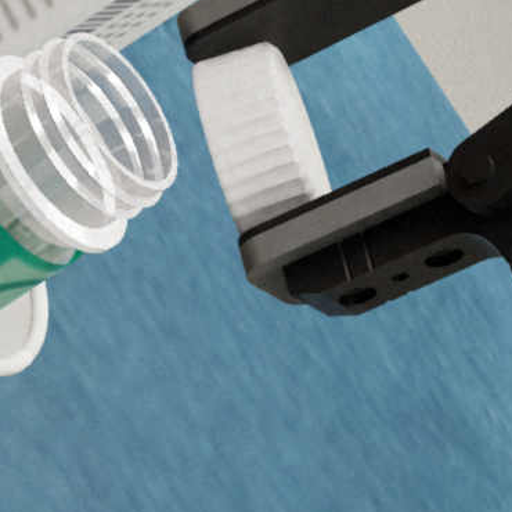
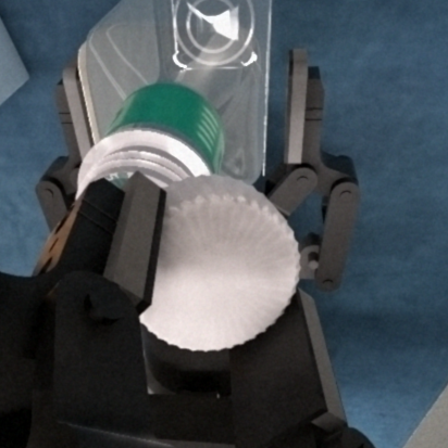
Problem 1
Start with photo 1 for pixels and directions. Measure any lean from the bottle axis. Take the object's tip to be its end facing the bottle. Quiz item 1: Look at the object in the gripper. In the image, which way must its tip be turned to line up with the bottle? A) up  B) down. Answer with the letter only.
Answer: B
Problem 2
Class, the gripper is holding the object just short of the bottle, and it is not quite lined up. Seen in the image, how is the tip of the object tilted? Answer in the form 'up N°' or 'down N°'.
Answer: up 14°
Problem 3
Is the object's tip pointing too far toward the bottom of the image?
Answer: No
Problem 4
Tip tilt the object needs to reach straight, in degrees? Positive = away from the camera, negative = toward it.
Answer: +16°
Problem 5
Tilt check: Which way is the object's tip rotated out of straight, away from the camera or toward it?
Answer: The tip is rotated 16° toward the camera.
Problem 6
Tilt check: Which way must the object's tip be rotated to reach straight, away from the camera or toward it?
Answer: The tip must be rotated 16° away from the camera.
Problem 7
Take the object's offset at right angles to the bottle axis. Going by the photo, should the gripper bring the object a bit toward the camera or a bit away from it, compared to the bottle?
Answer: A bit toward the camera, 3.6 mm.
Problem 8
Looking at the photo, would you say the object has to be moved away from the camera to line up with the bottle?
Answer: No
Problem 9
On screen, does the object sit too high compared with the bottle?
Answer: No
